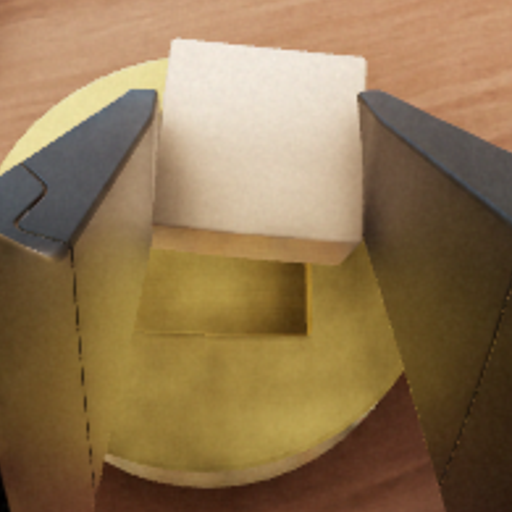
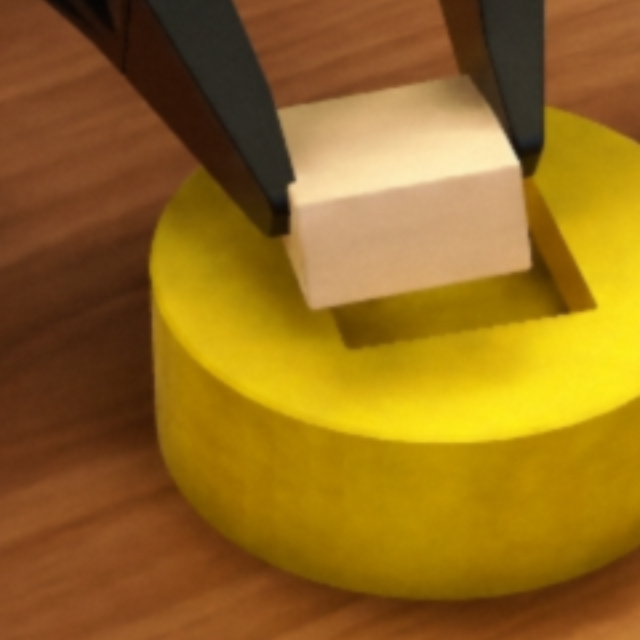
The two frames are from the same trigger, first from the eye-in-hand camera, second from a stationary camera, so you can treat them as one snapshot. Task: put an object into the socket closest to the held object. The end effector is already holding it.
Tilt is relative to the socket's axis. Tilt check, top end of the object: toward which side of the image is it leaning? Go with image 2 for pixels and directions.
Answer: Left
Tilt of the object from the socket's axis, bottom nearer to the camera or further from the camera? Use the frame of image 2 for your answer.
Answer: nearer
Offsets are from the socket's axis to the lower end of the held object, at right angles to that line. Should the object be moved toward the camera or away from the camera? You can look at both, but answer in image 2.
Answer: away from the camera
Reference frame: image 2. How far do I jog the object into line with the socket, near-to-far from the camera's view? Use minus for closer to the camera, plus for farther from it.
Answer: +9.3 mm
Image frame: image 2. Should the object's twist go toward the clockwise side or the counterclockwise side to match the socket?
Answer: counterclockwise
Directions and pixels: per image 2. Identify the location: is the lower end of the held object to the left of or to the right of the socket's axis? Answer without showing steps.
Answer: left
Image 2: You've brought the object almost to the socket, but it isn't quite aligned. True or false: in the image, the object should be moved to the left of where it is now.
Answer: False
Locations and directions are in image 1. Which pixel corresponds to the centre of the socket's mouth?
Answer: (204, 237)
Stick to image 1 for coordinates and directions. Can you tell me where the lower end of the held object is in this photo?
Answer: (253, 171)
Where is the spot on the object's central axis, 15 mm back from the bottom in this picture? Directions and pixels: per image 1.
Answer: (262, 138)
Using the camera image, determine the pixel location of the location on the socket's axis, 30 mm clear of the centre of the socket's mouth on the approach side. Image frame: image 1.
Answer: (196, 142)
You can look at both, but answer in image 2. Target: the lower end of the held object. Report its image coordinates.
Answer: (399, 242)
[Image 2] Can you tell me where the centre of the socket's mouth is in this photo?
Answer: (438, 253)
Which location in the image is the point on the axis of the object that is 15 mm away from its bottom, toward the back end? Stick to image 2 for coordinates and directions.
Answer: (387, 138)
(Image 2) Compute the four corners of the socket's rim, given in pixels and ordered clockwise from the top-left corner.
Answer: (283, 200), (525, 163), (599, 309), (346, 350)
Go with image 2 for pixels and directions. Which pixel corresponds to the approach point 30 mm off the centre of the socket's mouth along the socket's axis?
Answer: (442, 66)
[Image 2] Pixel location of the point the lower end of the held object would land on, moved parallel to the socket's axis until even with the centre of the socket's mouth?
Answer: (399, 296)
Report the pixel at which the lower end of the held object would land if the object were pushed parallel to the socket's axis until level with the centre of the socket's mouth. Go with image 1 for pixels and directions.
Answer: (251, 197)
